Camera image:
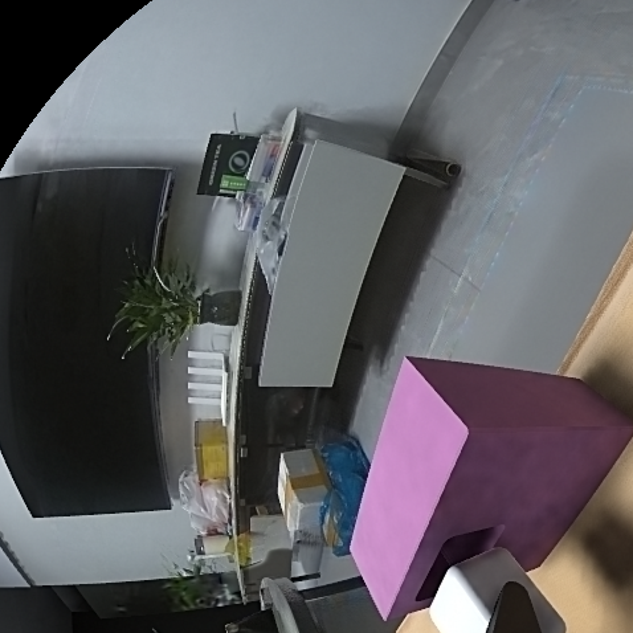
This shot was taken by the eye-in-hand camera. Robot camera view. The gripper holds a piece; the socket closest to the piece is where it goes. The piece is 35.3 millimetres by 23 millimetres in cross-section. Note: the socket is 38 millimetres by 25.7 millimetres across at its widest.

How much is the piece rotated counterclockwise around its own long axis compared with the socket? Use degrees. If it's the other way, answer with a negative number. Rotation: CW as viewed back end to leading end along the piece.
8

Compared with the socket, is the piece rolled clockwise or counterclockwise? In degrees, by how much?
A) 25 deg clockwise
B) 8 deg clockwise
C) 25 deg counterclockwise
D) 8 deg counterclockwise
D

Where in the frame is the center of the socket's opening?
(458,565)

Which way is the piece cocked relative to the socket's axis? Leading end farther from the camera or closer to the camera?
closer

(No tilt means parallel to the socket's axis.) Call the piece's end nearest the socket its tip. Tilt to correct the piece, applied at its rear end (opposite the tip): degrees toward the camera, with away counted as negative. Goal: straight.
4°

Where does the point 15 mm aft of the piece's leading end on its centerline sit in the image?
(485,611)

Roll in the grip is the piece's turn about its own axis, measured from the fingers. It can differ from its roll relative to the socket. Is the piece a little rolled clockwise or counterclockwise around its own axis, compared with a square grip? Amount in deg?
counterclockwise, 7 deg

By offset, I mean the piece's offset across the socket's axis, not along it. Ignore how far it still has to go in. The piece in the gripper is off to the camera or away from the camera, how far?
Away from the camera, 2 mm.

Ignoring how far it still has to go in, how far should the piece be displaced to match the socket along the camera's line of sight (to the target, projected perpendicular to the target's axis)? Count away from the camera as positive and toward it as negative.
-2 mm

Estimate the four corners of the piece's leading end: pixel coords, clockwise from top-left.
(446,564), (499,541), (472,587), (426,608)

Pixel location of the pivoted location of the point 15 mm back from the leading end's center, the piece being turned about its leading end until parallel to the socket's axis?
(484,611)

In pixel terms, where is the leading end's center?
(461,577)

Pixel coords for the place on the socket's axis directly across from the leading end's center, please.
(463,573)

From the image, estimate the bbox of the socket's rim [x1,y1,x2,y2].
[412, 522, 508, 603]

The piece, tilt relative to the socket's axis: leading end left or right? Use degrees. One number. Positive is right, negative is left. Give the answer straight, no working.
-1

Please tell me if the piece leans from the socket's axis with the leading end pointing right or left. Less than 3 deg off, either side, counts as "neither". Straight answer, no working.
neither
